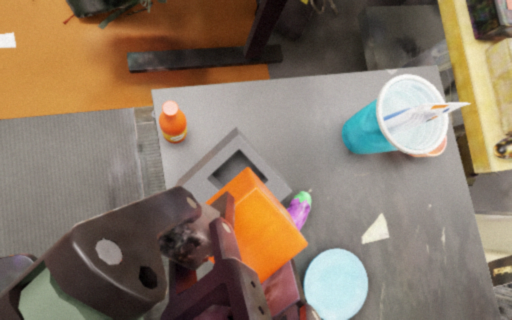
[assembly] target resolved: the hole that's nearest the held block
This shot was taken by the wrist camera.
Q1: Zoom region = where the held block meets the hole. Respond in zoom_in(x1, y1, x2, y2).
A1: zoom_in(140, 110, 330, 300)
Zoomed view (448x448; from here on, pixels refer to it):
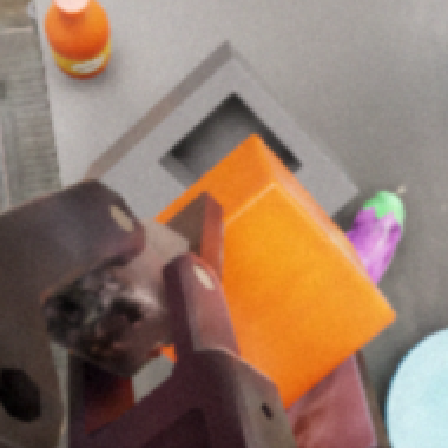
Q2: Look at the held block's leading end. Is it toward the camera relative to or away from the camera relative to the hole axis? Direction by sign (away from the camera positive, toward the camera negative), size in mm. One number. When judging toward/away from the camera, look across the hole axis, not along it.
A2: -15.3
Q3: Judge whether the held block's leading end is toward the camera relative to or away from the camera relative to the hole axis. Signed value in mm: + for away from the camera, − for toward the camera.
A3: -15.3
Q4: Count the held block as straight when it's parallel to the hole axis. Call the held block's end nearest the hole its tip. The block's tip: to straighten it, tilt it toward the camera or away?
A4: Toward, by 3°.
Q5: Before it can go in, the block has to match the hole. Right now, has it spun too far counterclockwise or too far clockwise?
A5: clockwise
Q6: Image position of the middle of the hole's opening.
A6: [231, 163]
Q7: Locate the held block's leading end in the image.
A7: [246, 240]
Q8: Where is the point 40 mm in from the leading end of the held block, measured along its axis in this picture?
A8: [261, 306]
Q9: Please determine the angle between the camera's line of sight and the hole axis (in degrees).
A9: 19 degrees
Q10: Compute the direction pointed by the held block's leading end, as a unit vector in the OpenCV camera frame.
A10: [-0.12, -0.22, 0.97]
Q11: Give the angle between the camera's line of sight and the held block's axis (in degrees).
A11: 23 degrees
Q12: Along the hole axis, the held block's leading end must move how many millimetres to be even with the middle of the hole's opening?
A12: Can't tell exactly from this far: about 94 to 127 mm. A closer look would settle it.
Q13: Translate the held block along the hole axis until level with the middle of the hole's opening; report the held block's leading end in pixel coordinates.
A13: [228, 130]
